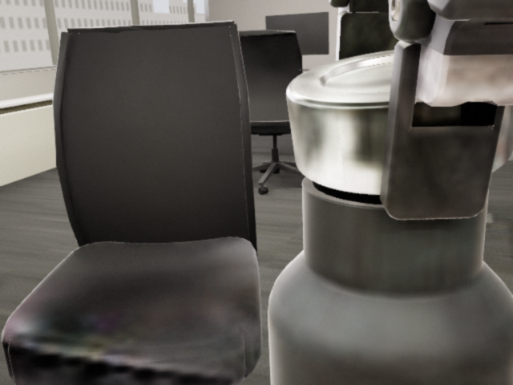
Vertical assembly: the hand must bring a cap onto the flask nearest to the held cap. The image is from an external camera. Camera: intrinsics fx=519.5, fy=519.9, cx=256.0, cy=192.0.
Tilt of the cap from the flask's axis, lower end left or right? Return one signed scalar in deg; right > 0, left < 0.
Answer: 4.4
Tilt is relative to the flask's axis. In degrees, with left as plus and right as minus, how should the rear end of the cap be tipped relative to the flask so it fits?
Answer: -4.4°
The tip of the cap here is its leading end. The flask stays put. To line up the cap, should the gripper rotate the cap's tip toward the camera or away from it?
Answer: Rotate the tip 9.5° toward the camera.
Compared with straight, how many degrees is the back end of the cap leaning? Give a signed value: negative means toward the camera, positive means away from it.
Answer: -9.5°
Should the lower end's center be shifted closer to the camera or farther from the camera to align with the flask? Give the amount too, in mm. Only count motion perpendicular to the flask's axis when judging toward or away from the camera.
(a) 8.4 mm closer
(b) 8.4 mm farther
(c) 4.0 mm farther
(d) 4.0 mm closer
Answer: d
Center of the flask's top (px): [391, 180]
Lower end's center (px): [398, 150]
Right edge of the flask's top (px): [488, 182]
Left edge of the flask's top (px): [302, 178]
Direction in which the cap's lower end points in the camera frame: [0.16, 0.90, 0.41]
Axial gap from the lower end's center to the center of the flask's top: 7.5 mm
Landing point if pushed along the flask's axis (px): [397, 176]
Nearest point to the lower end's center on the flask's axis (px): [392, 153]
